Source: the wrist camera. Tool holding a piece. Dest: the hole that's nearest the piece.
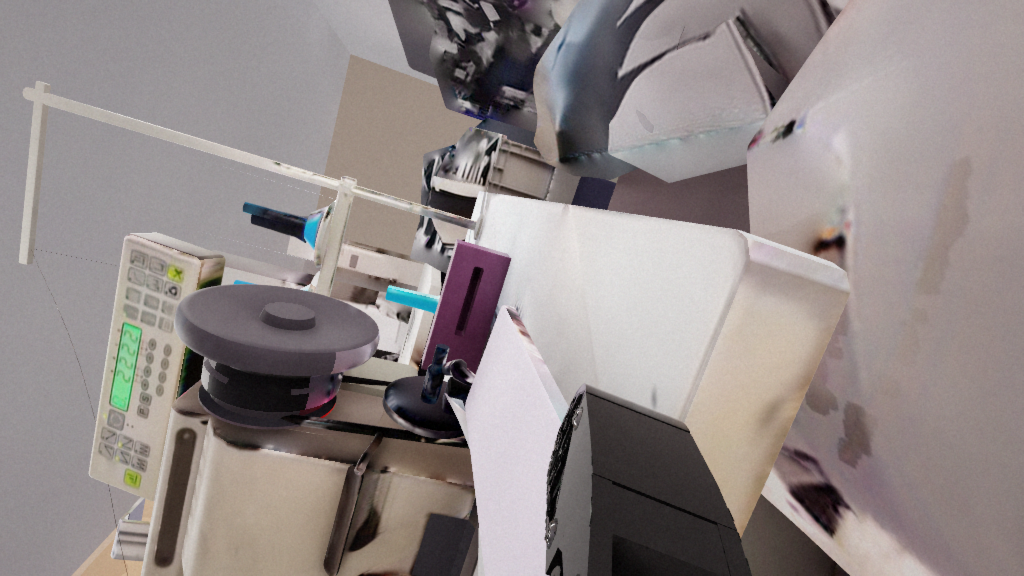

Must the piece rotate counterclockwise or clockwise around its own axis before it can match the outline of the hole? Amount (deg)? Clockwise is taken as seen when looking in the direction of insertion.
counterclockwise, 2°
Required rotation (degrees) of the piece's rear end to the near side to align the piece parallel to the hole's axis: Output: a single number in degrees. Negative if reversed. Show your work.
If it were straight, the piece would be seen about 23° from end-on
It's seen about 26° from end-on
Its rear end leans 26 - 23 = 3° to the far side, so its leading end points to the near side
So: 3
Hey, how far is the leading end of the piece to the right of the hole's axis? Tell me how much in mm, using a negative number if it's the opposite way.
4.5
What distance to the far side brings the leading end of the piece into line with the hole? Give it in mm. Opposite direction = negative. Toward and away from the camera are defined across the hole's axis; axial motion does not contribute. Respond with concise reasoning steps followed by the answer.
Leading end at x=489, y=356, hole at x=468, y=302
Gap along the axis ≈ 179.2 mm
Pushed straight in, it lands at x=470, y=291
Its miss has a component of 10.4 px to the near side
Scale that way ≈ 0.91 px/mm
Offset = 10.4 / 0.91 = 11.4 mm
So: 11.4
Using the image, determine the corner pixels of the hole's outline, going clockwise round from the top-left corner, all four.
x=474, y=266, x=484, y=268, x=463, y=337, x=453, y=334
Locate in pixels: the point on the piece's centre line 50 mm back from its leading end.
x=499, y=394
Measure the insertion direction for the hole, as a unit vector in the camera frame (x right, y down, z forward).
[-0.16, -0.23, 0.96]
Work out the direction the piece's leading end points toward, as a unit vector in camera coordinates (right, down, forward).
[-0.17, -0.27, 0.95]
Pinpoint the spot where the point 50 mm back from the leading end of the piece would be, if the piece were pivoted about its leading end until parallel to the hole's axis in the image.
x=498, y=391
